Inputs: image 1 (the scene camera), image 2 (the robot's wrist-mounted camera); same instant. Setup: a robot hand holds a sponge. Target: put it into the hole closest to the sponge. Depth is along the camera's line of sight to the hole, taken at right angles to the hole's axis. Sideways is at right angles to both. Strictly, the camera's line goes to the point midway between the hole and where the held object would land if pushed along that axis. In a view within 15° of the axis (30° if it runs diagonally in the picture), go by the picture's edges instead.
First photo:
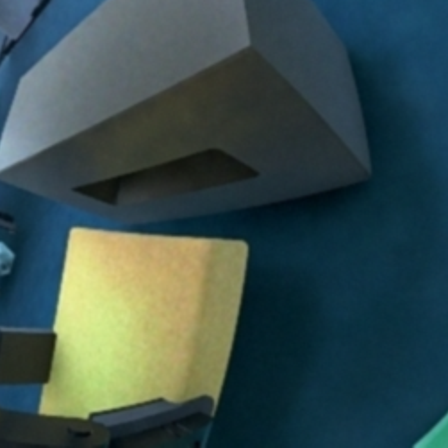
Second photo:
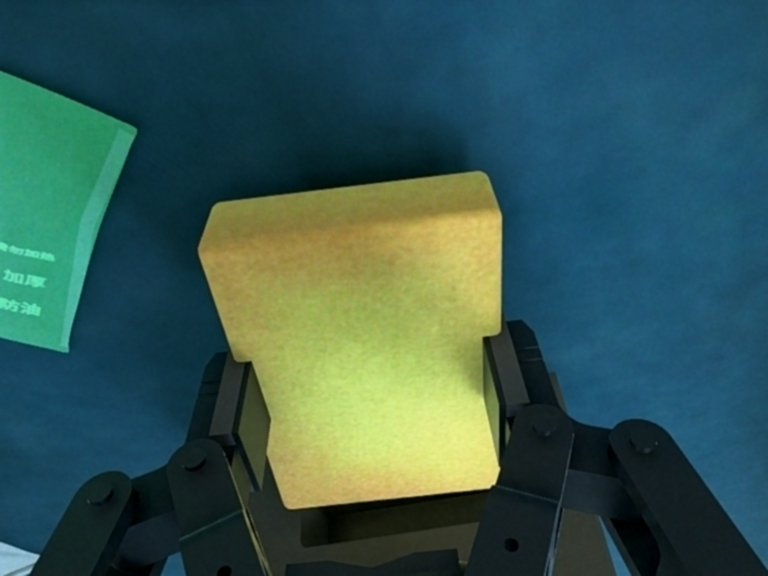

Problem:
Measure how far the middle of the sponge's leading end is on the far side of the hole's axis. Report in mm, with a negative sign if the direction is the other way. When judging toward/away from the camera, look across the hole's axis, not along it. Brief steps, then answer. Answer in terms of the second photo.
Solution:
The second photo: leading end at [390, 473], hole at [402, 497]
The first photo: leading end at [146, 234], hole at [153, 185]
Let g be the gap along the axis, d the offset away from the second photo's camera, and s the offset to the right in the second photo
s ≈ -0.1 mm
In the second photo it looks 8.2 mm out along the axis: 0.46 g + 0.89 d = 8.2
In the first photo it looks 16.5 mm out along the axis: 0.95 g + 0.12 d + 0.3 s = 16.5
Solving: g = 17.4 mm, d = 0.2 mm
Answer: 0.2
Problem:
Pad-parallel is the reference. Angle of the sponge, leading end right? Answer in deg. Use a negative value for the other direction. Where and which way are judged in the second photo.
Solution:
1
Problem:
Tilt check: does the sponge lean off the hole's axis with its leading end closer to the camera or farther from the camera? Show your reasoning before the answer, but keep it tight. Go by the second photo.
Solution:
Leading end at [390, 473]
50 mm back along its center line: [369, 363]
If it were straight, that would be at [349, 386]
The difference has a component of 13.4 px farther from the camera
At about 2.92 px/mm, that's 13.4 / 2.92 = 4.6 mm
Its back end leans asin(4.6 / 50) = 5° that way, so its leading end points closer to the camera
Answer: Closer
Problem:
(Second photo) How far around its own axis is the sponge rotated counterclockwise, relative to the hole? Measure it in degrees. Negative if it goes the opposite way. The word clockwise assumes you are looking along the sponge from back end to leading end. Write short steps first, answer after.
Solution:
Across its leading end, its midline runs from [288, 484] to [494, 462]
Matched to the hole, that would run from [288, 483] to [494, 463]
So it's rolled about 0°
Answer: 0
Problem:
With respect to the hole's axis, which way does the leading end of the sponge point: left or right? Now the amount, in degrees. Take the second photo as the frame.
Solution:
Left, 9 deg
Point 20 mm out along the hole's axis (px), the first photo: [144, 242]
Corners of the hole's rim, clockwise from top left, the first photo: [68, 189], [215, 146], [263, 175], [115, 206]
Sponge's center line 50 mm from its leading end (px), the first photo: [123, 377]
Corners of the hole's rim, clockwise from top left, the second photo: [302, 480], [500, 447], [515, 516], [299, 548]
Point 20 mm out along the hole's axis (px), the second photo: [389, 469]
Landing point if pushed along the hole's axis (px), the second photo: [401, 497]
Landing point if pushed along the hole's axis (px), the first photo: [153, 185]
